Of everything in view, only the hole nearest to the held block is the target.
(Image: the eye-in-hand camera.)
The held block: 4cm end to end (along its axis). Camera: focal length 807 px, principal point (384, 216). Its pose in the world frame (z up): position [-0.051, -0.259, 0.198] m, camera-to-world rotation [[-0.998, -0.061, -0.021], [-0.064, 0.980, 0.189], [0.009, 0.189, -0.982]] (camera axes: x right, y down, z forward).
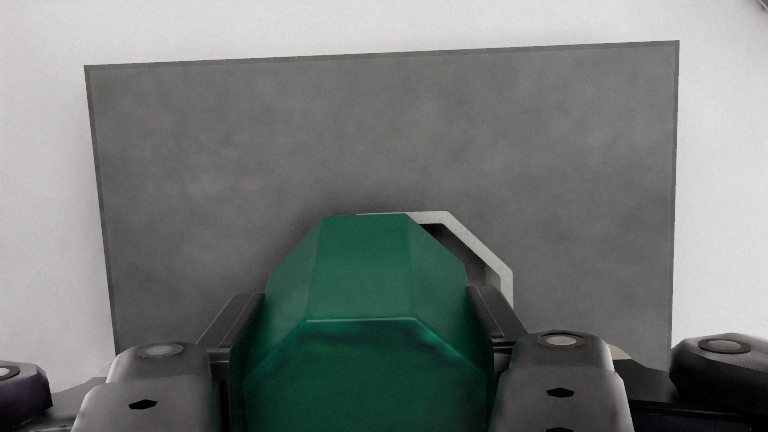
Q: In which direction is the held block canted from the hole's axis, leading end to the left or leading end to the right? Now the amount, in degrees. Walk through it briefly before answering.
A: Leading end at (369, 302)
30 mm back along its center line: (366, 391)
If it were straight, that would be at (367, 358)
The difference has a component of 2.5 px to the left
At about 6.29 px/mm, that's 2.5 / 6.29 = 0.4 mm
Its back end leans asin(0.4 / 30) = 1° that way, so its leading end points to the right
Answer: 1° right
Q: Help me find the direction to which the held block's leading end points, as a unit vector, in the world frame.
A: [0.01, -0.20, -0.98]
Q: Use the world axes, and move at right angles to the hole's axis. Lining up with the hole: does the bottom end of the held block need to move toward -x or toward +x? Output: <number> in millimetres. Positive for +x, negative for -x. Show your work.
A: Move to the right ≈ 7.0 mm, along [-0.99, -0.11, 0.00]
Move away from the viewer ≈ 5.4 mm, along [-0.11, 0.99, 0.00]
x: 7.0 × -0.99 + 5.4 × -0.11 = -7.5 mm
Answer: -7.5
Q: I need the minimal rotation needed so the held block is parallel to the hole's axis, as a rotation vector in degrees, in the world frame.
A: [11, 0, 0]
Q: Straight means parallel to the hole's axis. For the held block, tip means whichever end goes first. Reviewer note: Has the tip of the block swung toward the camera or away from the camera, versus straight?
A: The tip has swung 11° toward the camera.
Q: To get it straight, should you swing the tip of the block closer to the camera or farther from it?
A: farther
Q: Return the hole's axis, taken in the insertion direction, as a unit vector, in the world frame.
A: [0.00, 0.00, -1.00]
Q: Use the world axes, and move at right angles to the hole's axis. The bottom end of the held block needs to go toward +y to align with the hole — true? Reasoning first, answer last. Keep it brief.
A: Move to the right ≈ 7.0 mm, along [-0.99, -0.11, 0.00]
Move away from the viewer ≈ 5.4 mm, along [-0.11, 0.99, 0.00]
y: 7.0 × -0.11 + 5.4 × 0.99 = 4.6 mm
Answer: yes
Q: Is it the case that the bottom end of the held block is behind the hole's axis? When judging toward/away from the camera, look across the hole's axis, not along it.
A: no
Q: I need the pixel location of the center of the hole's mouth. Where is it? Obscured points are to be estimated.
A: (405, 318)
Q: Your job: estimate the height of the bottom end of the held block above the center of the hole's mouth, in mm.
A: 5.0
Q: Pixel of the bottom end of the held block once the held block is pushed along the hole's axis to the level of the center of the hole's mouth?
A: (369, 294)
